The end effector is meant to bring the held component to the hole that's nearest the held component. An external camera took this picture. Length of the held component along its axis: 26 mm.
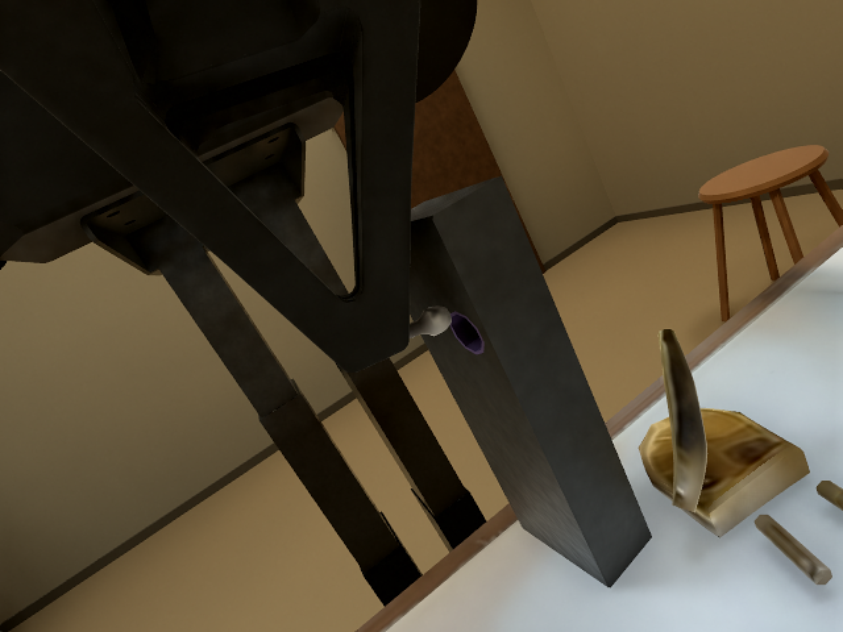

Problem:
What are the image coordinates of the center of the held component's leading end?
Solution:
(447, 314)
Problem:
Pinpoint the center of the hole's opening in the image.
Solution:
(466, 333)
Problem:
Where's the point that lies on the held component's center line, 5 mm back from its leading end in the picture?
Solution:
(428, 323)
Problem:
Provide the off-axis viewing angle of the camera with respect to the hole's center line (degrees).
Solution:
65 deg
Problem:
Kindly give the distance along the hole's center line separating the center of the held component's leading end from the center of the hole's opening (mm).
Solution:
3 mm
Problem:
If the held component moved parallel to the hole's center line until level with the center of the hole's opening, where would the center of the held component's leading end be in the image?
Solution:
(456, 308)
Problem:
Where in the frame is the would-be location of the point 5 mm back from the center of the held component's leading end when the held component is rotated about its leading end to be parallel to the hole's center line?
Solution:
(431, 326)
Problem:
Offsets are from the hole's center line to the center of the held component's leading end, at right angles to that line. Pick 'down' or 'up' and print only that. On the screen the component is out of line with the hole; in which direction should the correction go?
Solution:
down
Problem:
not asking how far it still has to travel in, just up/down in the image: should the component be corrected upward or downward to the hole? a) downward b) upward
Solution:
a
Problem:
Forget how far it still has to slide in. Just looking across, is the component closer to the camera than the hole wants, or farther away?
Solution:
closer
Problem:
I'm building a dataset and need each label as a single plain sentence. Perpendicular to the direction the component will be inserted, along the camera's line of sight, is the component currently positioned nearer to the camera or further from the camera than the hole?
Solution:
It is positioned nearer to the camera.
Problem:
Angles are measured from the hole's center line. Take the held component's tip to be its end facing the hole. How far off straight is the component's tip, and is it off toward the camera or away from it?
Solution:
6°, toward the camera
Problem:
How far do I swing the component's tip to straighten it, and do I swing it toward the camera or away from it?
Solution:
6°, away from the camera
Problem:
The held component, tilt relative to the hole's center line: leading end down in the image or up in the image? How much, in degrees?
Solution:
down, 11 deg
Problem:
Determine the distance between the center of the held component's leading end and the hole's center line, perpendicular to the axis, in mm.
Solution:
7 mm
